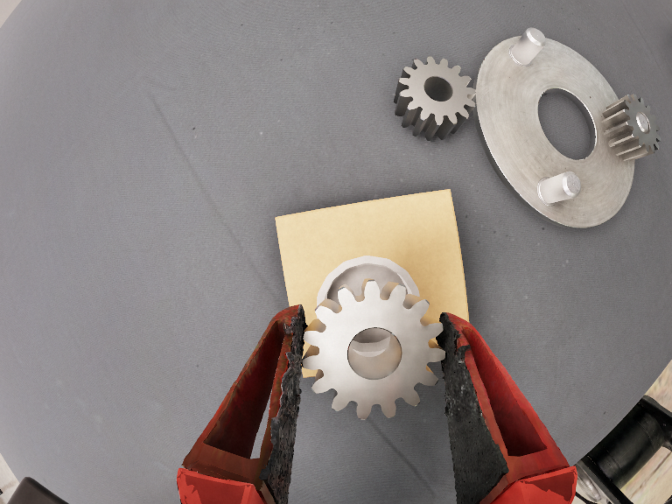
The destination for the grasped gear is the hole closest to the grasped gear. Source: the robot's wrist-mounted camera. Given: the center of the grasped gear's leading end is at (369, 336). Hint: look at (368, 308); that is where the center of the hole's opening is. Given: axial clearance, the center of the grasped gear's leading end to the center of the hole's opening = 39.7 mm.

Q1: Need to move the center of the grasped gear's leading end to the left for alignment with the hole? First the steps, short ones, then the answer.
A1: Leading end at (369, 336), hole at (368, 308)
Gap along the axis ≈ 39.7 mm
Pushed straight in, it lands at (366, 314)
Its miss has a component of 2.3 px to the left
Scale that way ≈ 2.06 px/mm
Offset = 2.3 / 2.06 = 1.1 mm
Final answer: No
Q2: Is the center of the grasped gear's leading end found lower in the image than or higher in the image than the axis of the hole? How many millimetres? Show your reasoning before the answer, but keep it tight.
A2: Leading end at (369, 336), hole at (368, 308)
Gap along the axis ≈ 39.7 mm
Pushed straight in, it lands at (366, 314)
Its miss has a component of 5.5 px toward the bottom of the picture
Scale that way ≈ 2.02 px/mm
Offset = 5.5 / 2.02 = 2.7 mm
Final answer: Lower, 2.7 mm
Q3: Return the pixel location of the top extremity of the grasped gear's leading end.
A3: (370, 278)
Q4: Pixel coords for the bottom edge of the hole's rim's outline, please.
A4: (368, 352)
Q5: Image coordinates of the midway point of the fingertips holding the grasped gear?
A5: (372, 326)
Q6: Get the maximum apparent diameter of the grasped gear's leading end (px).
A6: 116 px
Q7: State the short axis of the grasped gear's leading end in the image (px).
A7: 111 px
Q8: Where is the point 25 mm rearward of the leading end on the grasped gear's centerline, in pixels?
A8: (374, 353)
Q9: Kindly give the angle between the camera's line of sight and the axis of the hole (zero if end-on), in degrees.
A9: 11°
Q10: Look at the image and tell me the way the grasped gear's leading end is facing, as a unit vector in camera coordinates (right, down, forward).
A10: [0.05, 0.07, 1.00]
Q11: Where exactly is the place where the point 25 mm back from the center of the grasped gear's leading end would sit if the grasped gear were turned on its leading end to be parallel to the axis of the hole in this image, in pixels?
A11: (373, 360)
